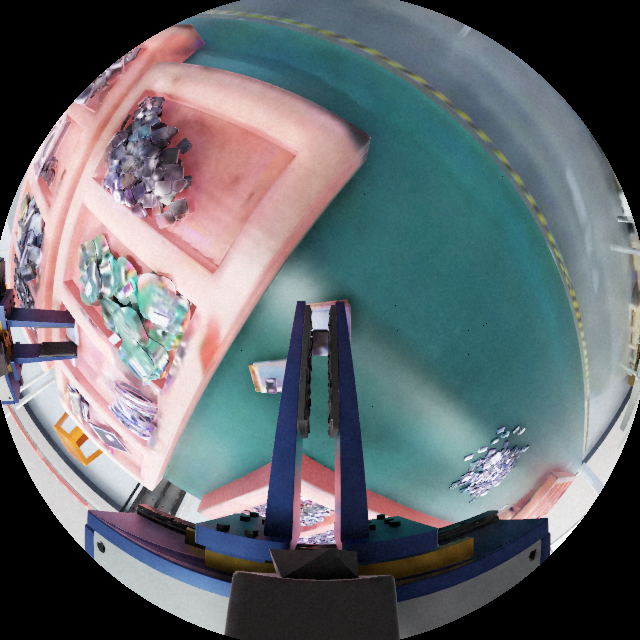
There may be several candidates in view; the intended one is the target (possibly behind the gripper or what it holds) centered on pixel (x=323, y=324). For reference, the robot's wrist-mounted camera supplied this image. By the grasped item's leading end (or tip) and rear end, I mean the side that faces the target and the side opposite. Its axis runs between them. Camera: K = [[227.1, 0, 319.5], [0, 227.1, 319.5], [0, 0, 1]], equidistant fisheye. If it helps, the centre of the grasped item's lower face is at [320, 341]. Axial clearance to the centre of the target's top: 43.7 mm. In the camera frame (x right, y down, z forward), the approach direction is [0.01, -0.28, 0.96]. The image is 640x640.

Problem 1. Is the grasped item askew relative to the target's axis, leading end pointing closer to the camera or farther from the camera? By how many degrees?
Can't tell exactly from this view: somewhere between 22.0 degrees closer and 18.0 degrees farther. I'd look again from closer, or from another side.

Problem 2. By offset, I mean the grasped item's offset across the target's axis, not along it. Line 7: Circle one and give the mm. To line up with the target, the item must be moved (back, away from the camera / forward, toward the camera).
Back, away from the camera, 5 mm

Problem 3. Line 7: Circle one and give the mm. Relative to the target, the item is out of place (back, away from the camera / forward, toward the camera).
Forward, toward the camera, 5 mm

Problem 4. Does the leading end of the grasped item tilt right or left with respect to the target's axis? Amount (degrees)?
Hard to tell from this view: probably between 11.0 degrees left and 29.0 degrees right. A closer look or another angle would help.
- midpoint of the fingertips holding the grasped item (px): [320, 322]
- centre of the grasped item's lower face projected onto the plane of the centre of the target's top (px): [320, 318]
